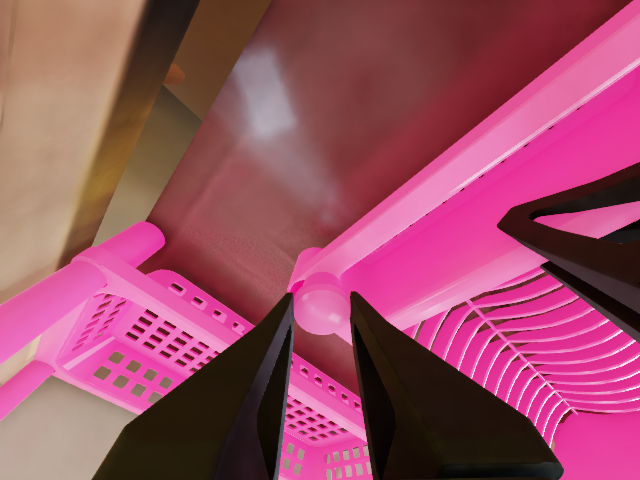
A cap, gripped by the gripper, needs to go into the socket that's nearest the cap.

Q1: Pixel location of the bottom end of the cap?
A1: (322, 288)
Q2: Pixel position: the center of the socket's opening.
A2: (309, 295)
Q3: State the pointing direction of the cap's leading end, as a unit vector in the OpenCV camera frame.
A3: [0.01, -0.39, 0.92]
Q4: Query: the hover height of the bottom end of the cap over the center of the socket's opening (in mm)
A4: 6 mm
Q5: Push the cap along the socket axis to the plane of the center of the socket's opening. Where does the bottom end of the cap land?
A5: (323, 282)
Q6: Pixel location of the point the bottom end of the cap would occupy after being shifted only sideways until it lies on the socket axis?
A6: (307, 301)
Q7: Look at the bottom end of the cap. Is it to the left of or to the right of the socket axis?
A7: right
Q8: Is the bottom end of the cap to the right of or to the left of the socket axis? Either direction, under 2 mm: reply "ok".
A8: right
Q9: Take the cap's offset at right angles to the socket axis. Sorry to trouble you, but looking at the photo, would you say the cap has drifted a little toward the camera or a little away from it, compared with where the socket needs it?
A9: toward
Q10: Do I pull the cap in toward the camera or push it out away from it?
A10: Push it out away from the camera, 12 mm.
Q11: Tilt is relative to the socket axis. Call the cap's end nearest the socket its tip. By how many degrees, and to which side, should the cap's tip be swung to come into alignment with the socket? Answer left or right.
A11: 5 degrees, right
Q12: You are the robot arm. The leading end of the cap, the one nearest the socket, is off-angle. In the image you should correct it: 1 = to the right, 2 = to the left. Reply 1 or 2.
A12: 1
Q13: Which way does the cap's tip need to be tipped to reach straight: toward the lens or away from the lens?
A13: Toward the lens, by 9°.
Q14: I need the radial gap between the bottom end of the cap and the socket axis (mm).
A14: 14 mm
